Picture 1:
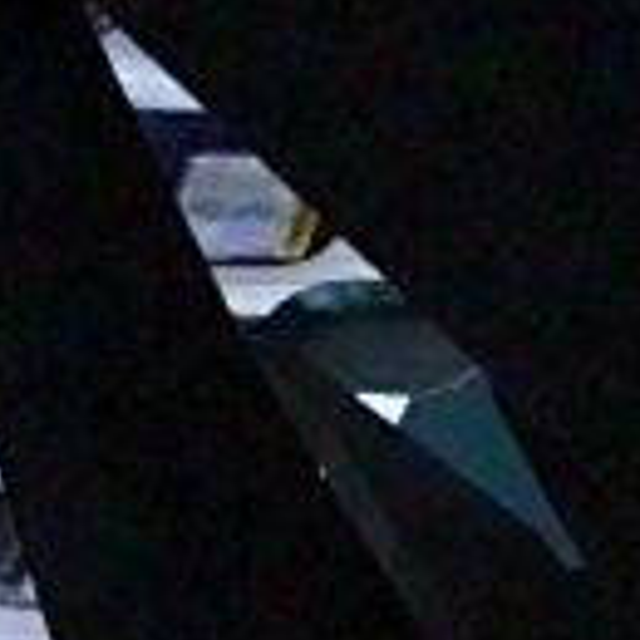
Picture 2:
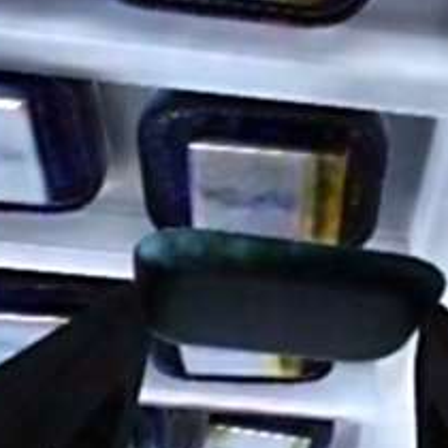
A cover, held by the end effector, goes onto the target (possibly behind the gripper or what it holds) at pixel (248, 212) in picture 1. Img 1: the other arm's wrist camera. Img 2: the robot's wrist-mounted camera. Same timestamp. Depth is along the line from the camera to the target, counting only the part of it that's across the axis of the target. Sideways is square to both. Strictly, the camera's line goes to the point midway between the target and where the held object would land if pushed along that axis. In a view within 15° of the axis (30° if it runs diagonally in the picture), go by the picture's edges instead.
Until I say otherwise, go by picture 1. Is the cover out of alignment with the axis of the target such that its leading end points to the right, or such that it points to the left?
right
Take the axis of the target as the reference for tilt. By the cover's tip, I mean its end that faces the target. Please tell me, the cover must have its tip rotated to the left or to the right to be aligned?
To the left.
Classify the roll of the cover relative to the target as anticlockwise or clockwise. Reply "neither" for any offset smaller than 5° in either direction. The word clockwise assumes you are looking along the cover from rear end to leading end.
clockwise
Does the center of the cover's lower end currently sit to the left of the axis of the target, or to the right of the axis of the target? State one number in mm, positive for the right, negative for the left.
8.5
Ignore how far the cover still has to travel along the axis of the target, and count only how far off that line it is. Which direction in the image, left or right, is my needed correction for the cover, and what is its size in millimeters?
Left, 8.5 mm
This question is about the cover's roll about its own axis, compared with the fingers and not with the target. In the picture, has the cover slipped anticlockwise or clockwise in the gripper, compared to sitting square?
clockwise
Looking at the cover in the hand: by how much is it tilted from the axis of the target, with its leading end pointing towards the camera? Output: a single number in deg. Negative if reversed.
11
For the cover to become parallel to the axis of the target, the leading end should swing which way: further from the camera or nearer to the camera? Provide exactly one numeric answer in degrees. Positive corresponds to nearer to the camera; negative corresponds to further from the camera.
-11
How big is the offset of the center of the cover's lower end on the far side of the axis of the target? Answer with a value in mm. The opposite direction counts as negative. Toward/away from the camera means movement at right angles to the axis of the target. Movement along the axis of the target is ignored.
-2.6
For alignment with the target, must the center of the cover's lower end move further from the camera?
yes
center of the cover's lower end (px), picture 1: (374, 330)
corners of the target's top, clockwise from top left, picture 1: (190, 161), (344, 161), (305, 262), (154, 263)
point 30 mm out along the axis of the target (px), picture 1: (341, 372)
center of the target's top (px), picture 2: (265, 202)
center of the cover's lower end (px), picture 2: (284, 296)
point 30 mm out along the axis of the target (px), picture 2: (248, 334)
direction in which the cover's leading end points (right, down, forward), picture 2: [0.03, -0.82, 0.57]
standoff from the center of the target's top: 27.4 mm
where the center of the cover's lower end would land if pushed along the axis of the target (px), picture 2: (295, 177)
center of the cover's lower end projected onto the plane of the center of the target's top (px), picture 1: (287, 186)
